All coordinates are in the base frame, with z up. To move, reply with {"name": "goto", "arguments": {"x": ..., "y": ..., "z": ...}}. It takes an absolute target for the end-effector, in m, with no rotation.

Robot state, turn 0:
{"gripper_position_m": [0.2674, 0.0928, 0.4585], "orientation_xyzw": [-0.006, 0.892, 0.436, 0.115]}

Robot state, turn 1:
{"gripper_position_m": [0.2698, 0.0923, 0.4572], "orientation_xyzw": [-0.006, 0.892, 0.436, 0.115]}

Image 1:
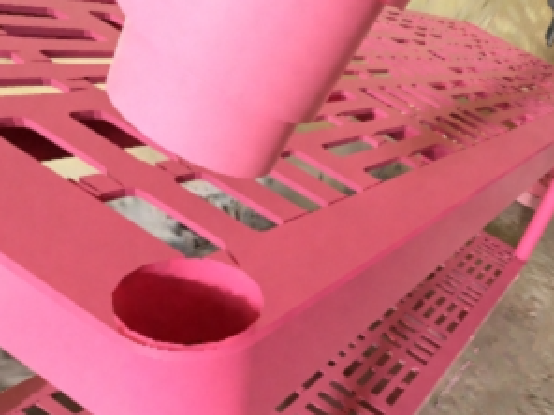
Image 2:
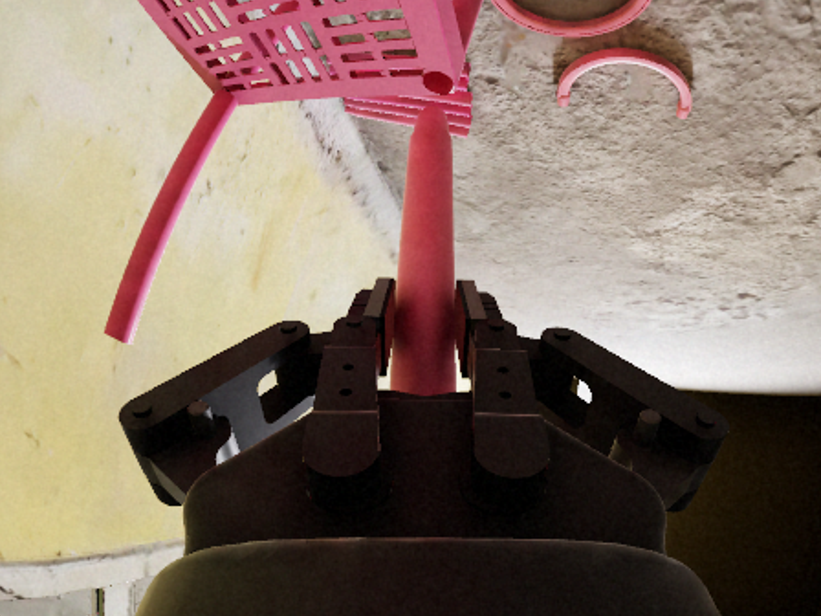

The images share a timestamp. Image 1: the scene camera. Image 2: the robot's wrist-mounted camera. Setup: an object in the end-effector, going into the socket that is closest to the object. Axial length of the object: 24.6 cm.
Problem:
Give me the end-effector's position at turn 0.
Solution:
[0.2674, 0.0928, 0.4585]
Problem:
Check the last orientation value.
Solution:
[-0.006, 0.892, 0.436, 0.115]
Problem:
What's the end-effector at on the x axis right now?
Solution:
0.2698
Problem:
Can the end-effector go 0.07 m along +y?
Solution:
{"name": "goto", "arguments": {"x": 0.2698, "y": 0.1623, "z": 0.4572}}
